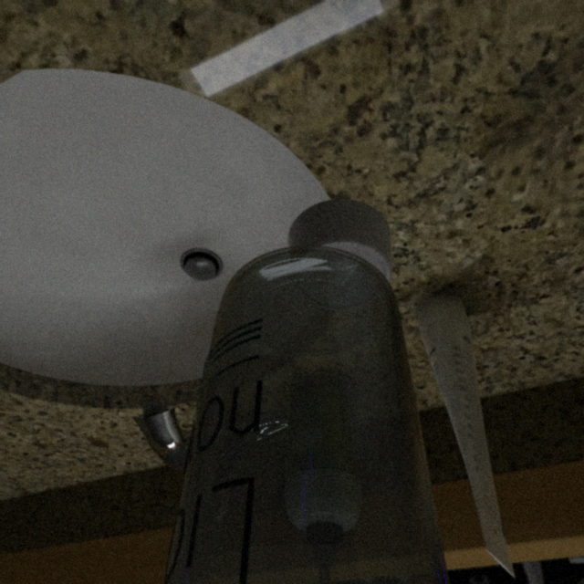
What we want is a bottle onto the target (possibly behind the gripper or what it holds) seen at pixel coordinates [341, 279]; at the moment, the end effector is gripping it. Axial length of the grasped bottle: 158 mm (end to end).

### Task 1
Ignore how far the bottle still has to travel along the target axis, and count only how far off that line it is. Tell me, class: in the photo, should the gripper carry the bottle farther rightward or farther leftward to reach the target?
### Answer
It should carry it farther rightward.
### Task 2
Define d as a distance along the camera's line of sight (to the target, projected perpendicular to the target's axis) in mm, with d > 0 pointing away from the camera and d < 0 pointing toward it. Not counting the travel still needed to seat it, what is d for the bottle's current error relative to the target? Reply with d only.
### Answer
2
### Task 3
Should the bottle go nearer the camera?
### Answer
Yes
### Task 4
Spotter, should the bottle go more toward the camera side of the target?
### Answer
Yes
